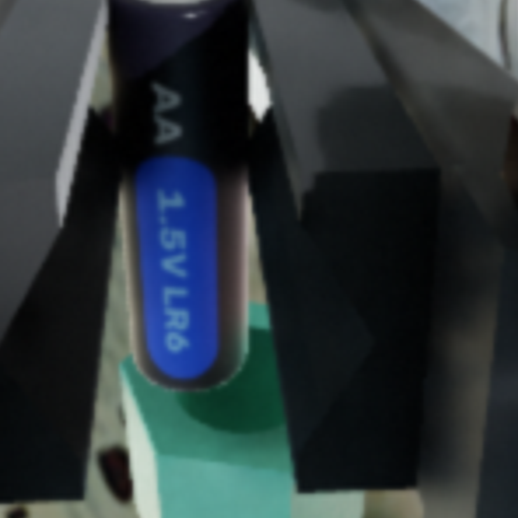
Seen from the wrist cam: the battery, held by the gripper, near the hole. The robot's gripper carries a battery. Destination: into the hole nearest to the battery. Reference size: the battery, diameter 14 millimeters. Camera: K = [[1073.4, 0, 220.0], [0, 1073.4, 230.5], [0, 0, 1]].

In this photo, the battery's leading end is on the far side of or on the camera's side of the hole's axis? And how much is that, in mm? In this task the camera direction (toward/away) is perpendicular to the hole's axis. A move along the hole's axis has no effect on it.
camera's side, 2.0 mm
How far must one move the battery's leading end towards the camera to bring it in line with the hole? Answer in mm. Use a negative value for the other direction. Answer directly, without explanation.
-2.0
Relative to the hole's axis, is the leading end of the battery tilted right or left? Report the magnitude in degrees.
left, 1 degree
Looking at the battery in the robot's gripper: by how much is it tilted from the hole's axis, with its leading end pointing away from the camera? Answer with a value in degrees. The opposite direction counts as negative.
-1
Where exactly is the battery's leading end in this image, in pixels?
(190, 353)
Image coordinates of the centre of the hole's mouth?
(243, 377)
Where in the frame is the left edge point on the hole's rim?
(171, 379)
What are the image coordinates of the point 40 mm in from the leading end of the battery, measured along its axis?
(179, 63)
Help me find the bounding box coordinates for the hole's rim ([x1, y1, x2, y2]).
[171, 326, 316, 433]
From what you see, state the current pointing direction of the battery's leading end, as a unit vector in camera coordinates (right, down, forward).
[0.01, 0.79, 0.61]
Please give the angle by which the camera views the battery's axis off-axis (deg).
46 degrees
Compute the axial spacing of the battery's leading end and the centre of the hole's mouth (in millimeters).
6.6 mm
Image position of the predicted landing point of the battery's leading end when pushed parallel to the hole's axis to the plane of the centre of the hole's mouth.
(192, 390)
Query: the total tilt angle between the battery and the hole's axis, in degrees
1 degree
